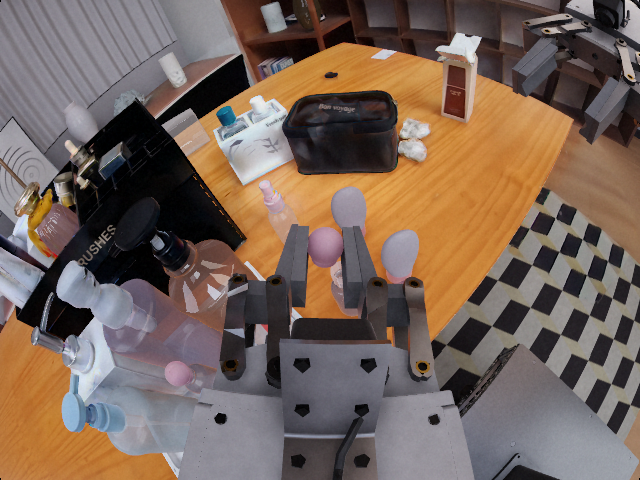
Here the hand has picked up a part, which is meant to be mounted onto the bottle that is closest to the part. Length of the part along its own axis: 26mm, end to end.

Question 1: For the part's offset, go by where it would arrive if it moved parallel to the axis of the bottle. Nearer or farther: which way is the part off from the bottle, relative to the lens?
Nearer

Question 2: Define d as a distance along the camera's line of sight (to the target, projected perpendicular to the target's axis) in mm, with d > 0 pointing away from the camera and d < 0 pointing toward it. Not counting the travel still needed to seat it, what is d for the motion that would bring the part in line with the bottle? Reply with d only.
8.9

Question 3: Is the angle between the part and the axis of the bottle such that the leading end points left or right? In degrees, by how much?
Left, 16°

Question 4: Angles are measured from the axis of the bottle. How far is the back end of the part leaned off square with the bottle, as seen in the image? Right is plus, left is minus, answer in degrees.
16°

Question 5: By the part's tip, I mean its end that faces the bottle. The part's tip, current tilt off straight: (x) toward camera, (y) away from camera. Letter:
x

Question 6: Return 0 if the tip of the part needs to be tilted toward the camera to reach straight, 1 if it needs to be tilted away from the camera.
1
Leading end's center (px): (324, 257)
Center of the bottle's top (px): (340, 269)
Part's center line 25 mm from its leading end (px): (325, 233)
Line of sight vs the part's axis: 38°
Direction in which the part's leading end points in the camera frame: [-0.03, 0.66, 0.75]
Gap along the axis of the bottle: 43.2 mm
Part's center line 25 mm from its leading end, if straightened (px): (316, 238)
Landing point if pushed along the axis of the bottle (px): (335, 281)
